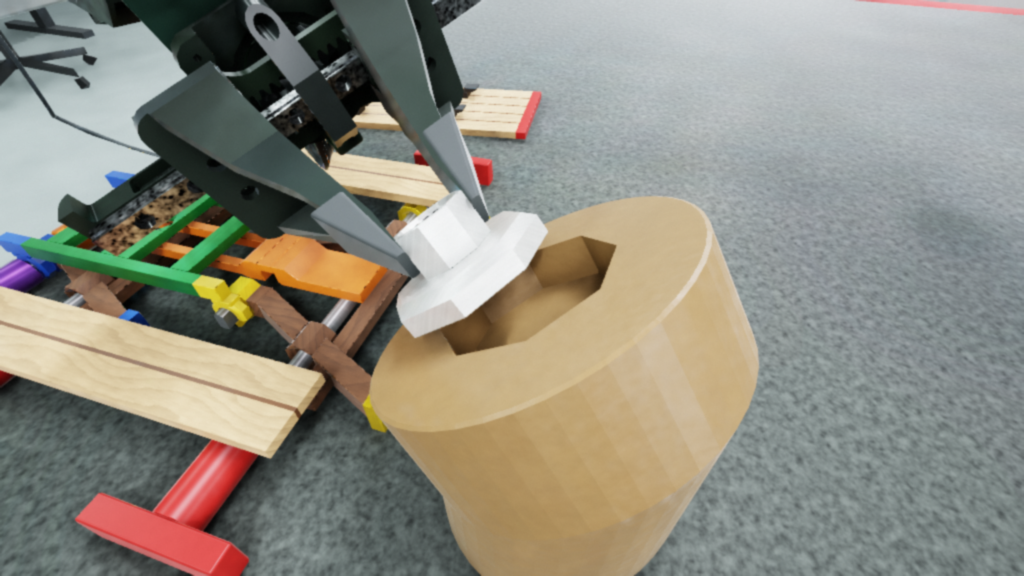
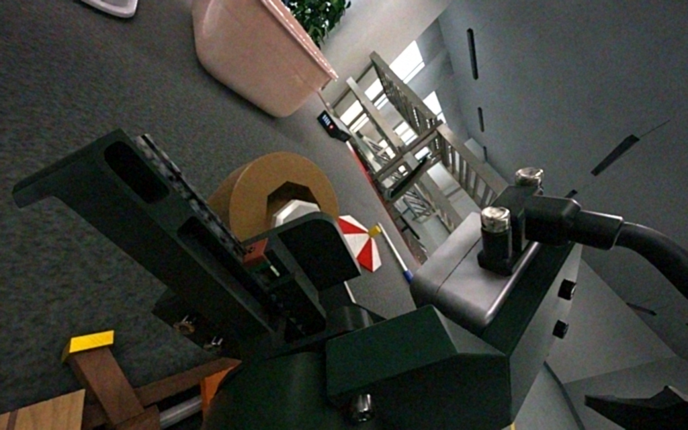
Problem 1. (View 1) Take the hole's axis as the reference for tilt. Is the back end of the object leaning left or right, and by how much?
Left, 6°
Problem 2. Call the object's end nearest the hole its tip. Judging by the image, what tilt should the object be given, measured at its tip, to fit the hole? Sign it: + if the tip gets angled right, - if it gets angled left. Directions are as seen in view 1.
-6°
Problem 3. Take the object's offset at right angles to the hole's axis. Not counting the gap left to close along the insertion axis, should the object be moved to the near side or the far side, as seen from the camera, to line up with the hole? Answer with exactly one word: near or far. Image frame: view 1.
near
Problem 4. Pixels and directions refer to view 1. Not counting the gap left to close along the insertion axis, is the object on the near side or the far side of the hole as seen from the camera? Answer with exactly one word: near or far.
far
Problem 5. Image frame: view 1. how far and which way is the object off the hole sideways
10.2 mm left
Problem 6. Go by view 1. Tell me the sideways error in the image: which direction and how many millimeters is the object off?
Left, 10.2 mm
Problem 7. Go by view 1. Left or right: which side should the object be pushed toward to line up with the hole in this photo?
right
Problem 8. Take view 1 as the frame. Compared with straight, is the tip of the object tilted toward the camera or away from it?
The tip is tilted 3° toward the camera.
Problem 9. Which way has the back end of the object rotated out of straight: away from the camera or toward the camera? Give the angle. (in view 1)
Away from the camera, 3°
